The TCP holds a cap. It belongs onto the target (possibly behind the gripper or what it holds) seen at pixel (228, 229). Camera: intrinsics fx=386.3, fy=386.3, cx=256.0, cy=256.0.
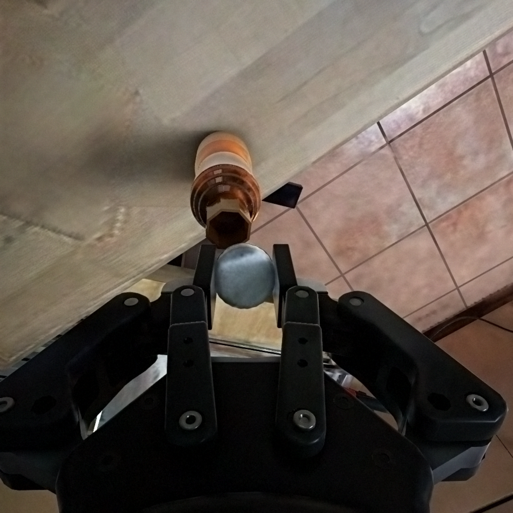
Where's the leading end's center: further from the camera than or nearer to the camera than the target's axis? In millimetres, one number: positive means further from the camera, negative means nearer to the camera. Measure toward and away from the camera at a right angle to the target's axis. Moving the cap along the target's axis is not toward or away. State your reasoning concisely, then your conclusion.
Leading end at (244, 273), target at (228, 229)
Gap along the axis ≈ 18.7 mm
Pushed straight on, it lands at (241, 254)
Its miss has a component of 26.2 px further from the camera
Scale that way ≈ 1.71 px/mm
Offset = 26.2 / 1.71 = 15.3 mm
Final answer: 15.3
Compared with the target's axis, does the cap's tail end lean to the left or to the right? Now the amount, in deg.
left, 1°
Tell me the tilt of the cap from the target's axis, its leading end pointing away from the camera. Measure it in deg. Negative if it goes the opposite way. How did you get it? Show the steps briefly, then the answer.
If it were straight, the cap would be seen about 32° from end-on
It's seen about 7° from end-on
Its tail end leans 32 - 7 = 25° nearer to the camera, so its leading end points further from the camera
Final answer: 25
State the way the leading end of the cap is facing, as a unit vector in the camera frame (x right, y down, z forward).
[-0.04, -0.07, 1.00]
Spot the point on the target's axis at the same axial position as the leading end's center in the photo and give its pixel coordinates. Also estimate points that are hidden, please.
(230, 247)
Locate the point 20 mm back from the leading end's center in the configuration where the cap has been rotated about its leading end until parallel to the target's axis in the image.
(247, 297)
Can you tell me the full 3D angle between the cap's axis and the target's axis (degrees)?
26°
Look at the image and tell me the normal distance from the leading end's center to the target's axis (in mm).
16.0 mm
